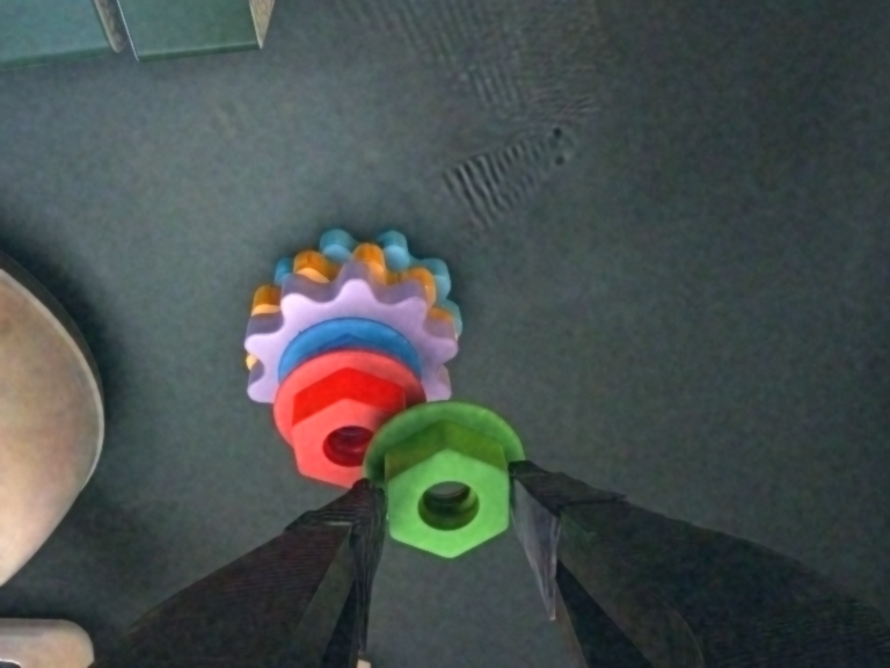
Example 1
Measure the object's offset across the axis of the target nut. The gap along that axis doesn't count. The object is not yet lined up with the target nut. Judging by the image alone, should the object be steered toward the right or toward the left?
Toward the left
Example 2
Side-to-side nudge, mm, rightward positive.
-19.4 mm
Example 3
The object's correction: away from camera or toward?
Toward the camera.
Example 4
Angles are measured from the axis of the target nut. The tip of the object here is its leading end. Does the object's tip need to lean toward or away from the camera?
It needs to lean toward the camera.
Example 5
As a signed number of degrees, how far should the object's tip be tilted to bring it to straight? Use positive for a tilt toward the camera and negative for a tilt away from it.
+11°
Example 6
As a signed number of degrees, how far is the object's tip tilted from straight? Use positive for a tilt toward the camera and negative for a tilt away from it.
-11°
